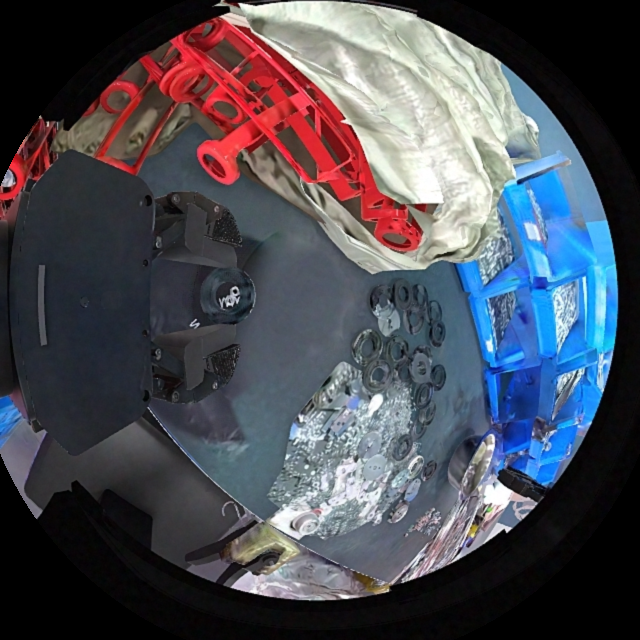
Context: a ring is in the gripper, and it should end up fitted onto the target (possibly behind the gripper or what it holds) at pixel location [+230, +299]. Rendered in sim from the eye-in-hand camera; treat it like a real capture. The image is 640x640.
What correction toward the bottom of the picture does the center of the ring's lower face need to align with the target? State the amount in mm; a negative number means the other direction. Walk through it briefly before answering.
Leading end at (228, 295), target at (230, 299)
Gap along the axis ≈ 25.1 mm
Pushed straight on, it lands at (224, 299)
Its miss has a component of 0.6 px toward the top of the picture
Scale that way ≈ 1.08 px/mm
Offset = 0.6 / 1.08 = 0.6 mm
Answer: 0.6
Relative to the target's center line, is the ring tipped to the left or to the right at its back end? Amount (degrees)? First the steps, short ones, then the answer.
Leading end at (228, 295)
10 mm back along its center line: (224, 295)
If it were straight, that would be at (229, 294)
The difference has a component of 5.6 px to the left
At about 1.25 px/mm, that's 5.6 / 1.25 = 4.5 mm
Its back end leans asin(4.5 / 10) = 27° that way, so its leading end points to the right
Answer: Left, 27°
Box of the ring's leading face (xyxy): [202, 267, 255, 324]
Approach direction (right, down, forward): [-0.49, 0.03, 0.87]
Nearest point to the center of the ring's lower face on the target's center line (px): (234, 296)
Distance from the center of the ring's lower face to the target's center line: 5.3 mm
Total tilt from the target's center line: 28°
